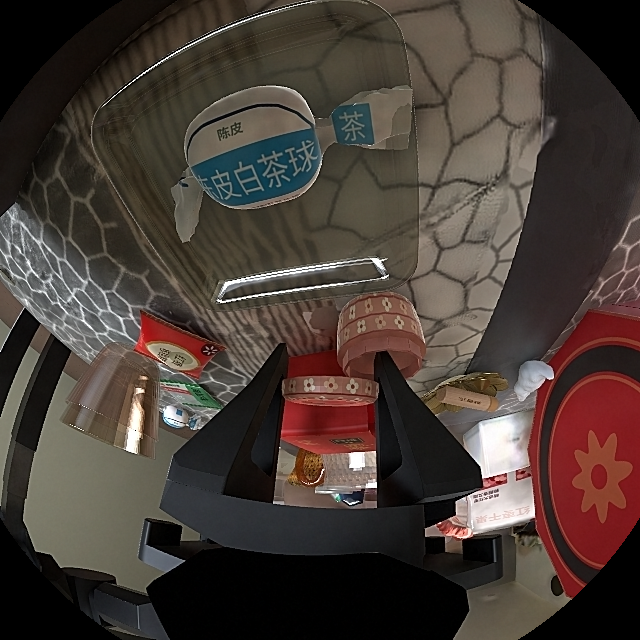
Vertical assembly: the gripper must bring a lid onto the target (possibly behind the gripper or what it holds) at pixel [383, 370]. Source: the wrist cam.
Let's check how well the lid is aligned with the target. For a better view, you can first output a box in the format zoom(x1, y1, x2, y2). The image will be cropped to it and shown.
zoom(90, 120, 430, 460)
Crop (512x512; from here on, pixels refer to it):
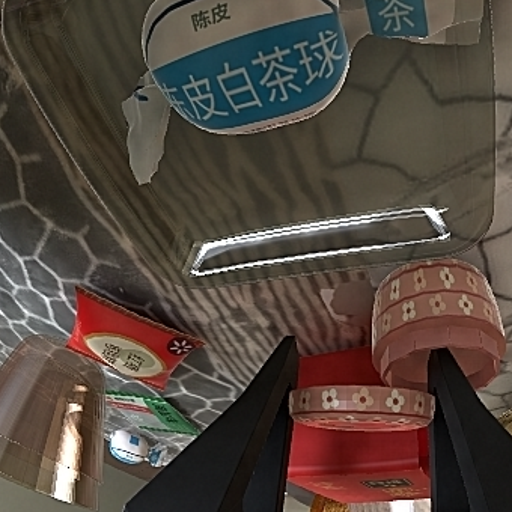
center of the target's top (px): (441, 376)
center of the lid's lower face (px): (361, 398)
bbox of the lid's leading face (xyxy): [289, 385, 434, 408]
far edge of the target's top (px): (437, 400)
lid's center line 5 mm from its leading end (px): (361, 414)
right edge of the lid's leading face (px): (434, 398)
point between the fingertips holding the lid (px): (363, 349)
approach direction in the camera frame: [0.04, -0.79, 0.62]
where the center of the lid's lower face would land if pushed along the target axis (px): (362, 378)
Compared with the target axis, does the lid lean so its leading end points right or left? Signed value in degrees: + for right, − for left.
3
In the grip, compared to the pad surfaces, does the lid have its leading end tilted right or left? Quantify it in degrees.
0°
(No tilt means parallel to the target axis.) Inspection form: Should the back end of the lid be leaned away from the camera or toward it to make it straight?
The back end should be leaned 15° toward the camera.
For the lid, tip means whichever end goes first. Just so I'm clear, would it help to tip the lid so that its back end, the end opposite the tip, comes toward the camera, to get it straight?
Yes
